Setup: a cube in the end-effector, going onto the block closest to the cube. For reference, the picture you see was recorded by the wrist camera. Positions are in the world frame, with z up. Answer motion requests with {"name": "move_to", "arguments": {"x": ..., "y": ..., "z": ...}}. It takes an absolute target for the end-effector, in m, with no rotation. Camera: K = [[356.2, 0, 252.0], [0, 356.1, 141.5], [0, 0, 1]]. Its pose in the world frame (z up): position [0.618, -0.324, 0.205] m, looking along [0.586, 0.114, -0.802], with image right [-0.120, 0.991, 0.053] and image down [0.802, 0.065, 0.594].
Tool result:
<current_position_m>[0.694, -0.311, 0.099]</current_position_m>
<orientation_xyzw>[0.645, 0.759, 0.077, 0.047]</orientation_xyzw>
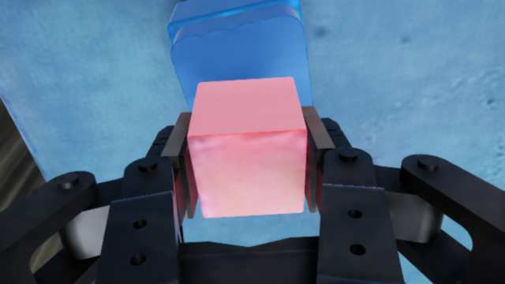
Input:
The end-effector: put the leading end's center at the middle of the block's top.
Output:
{"name": "move_to", "arguments": {"x": 0.697, "y": -0.310, "z": 0.067}}
